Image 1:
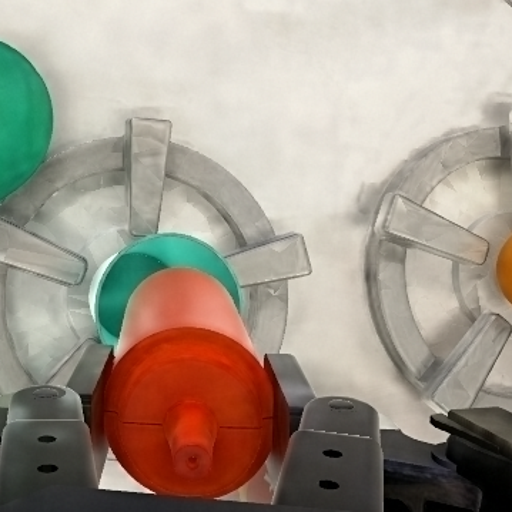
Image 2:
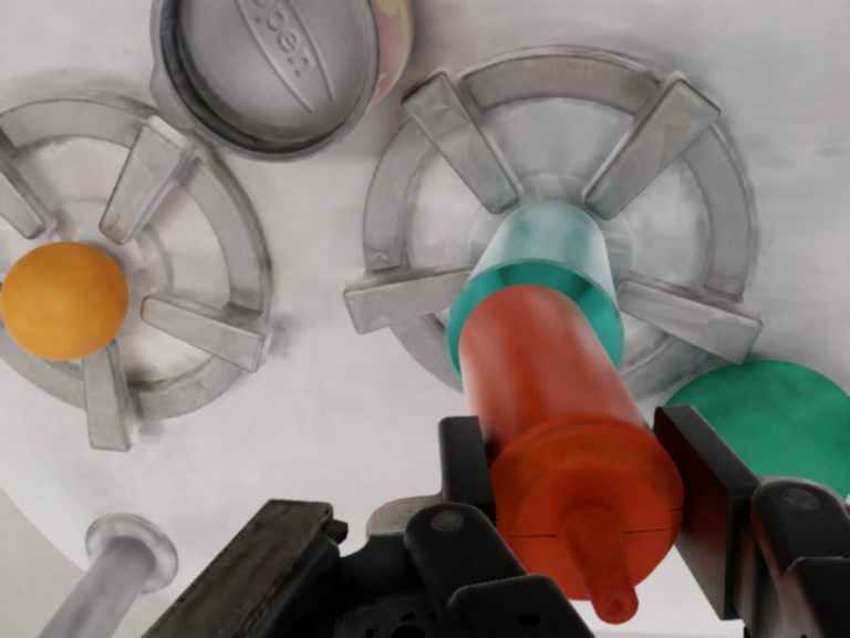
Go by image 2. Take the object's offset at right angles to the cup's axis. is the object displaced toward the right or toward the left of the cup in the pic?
toward the left
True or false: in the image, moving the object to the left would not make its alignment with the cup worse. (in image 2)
False
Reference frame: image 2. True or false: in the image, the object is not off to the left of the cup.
False
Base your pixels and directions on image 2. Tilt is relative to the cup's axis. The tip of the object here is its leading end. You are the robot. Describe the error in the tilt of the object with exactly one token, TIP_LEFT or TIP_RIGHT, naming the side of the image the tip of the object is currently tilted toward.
TIP_LEFT
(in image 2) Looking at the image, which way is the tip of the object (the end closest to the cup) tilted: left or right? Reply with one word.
left
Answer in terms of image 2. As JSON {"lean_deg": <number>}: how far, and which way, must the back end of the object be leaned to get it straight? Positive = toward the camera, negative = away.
{"lean_deg": -9}
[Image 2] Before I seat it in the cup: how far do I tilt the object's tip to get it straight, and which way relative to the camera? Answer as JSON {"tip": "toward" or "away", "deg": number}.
{"tip": "toward", "deg": 9}
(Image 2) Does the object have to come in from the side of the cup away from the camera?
No
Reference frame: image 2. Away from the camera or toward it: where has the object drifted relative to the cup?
Toward it
